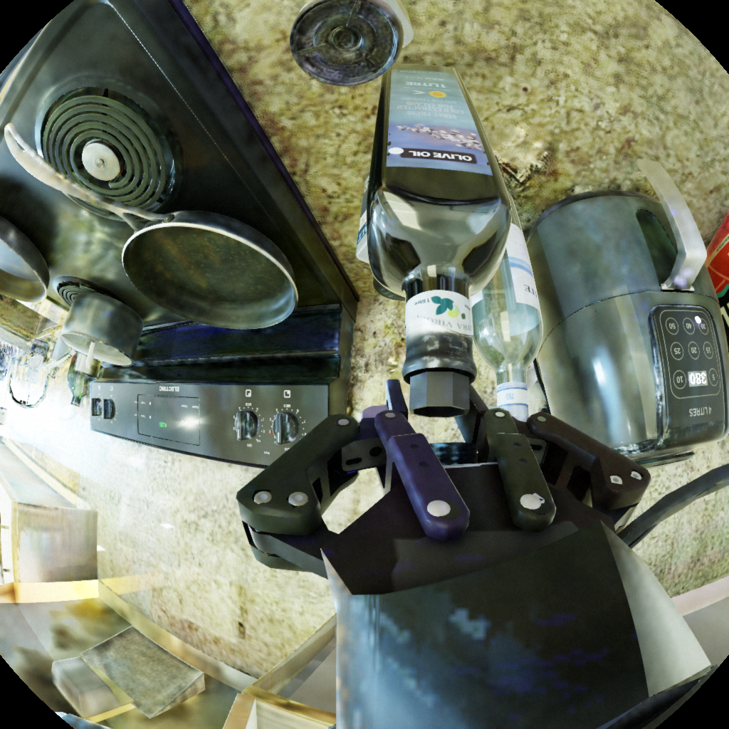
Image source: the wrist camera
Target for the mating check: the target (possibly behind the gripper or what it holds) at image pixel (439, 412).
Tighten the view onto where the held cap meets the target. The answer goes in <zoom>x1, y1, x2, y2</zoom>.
<zoom>370, 370, 500, 500</zoom>
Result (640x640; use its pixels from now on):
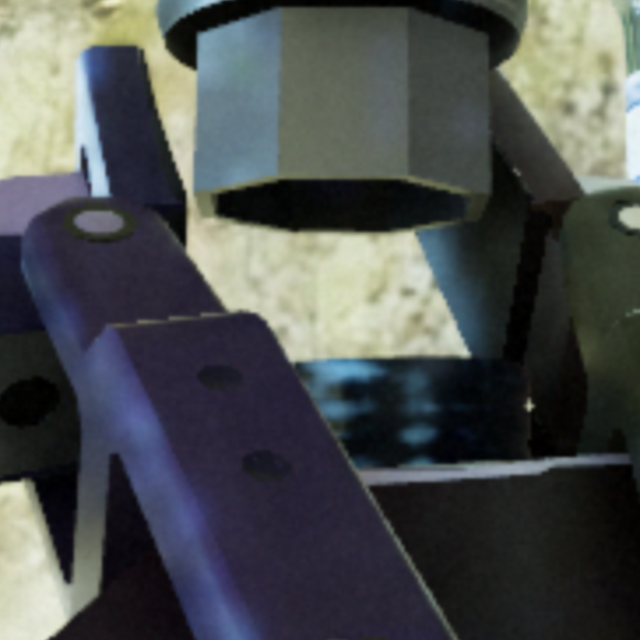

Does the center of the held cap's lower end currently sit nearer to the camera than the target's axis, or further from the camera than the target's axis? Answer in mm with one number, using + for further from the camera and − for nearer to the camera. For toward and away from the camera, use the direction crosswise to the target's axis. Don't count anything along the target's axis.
5.3

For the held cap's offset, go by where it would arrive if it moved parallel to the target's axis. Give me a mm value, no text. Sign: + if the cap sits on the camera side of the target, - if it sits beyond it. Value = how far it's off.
-5.3

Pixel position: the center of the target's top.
(340,207)

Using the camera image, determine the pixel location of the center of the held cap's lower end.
(345,379)

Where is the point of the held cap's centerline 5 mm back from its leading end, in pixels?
(346,436)

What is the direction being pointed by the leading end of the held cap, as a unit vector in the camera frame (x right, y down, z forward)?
[0.02, -0.93, 0.36]

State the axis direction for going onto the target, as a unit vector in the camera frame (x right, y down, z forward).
[0.08, -0.94, 0.34]

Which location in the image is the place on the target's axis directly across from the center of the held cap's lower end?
(336,373)

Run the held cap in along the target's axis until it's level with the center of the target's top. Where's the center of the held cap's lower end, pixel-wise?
(349,219)
